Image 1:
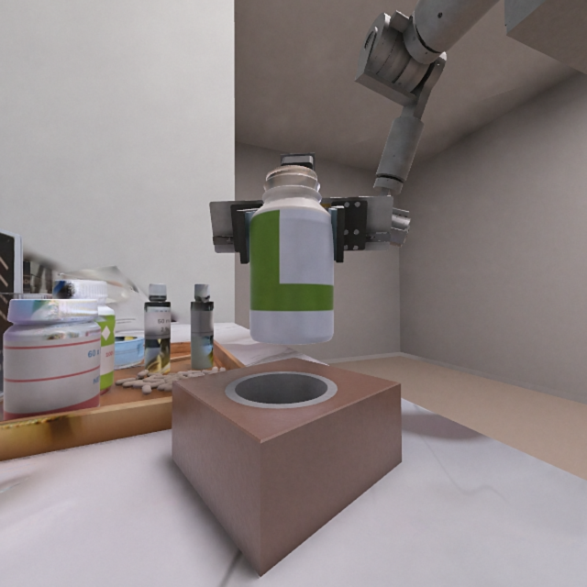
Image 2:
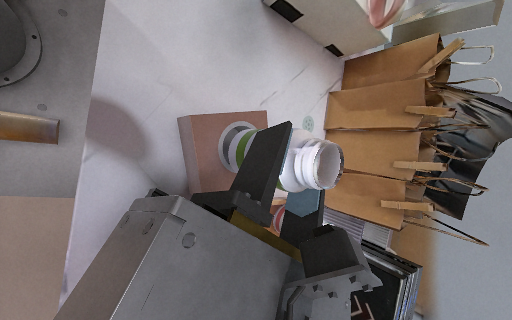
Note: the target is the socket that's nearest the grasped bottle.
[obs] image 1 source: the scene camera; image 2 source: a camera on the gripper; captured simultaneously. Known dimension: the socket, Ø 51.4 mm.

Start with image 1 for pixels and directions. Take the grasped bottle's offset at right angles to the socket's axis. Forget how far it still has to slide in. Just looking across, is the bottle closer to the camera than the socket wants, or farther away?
farther away

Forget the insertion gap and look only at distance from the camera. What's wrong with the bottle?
Too far from the camera.

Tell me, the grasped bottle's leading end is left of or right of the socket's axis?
right

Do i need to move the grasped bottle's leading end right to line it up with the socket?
no

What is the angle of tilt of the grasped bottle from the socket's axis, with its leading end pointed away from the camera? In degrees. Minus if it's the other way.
-0.5

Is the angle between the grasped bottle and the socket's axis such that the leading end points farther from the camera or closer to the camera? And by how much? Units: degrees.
closer, 0.5 deg

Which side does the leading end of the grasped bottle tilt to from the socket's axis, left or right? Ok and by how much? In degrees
left, 0.3 deg
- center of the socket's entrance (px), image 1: (281, 386)
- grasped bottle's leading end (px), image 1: (291, 338)
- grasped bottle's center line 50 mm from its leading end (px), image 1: (291, 254)
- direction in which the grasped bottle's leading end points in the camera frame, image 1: [0.00, 1.00, -0.03]
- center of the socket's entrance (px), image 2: (242, 147)
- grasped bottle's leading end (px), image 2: (247, 152)
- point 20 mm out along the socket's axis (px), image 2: (252, 148)
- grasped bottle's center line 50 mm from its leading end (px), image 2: (281, 158)
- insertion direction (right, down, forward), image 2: [-0.60, -0.12, 0.79]
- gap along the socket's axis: 25.5 mm
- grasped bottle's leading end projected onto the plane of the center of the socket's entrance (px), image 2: (235, 151)
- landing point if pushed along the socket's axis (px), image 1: (291, 381)
